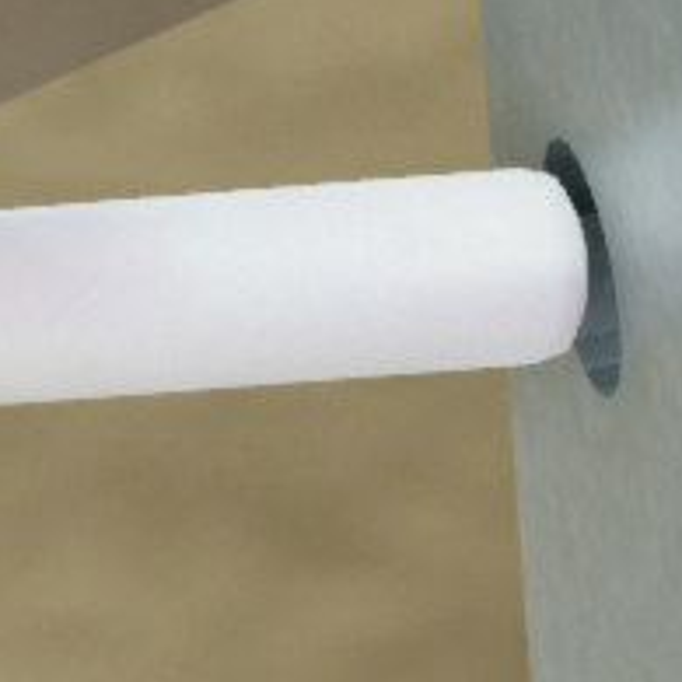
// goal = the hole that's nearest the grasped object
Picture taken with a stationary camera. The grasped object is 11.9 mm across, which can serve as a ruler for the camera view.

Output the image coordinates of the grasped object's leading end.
(565, 263)

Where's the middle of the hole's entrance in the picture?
(581, 267)

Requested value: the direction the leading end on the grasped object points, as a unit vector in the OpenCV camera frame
[0.96, -0.08, 0.27]

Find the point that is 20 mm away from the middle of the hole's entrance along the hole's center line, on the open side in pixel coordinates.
(267, 332)

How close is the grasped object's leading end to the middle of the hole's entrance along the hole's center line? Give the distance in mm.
1 mm

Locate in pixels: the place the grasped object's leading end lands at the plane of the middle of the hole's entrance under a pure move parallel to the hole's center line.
(586, 258)

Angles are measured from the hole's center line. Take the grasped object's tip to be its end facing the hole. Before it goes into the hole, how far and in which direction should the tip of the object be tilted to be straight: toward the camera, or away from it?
6° toward the camera

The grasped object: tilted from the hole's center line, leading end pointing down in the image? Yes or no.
Yes

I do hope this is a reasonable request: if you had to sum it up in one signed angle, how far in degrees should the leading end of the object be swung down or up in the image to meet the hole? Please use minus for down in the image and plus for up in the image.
+7°
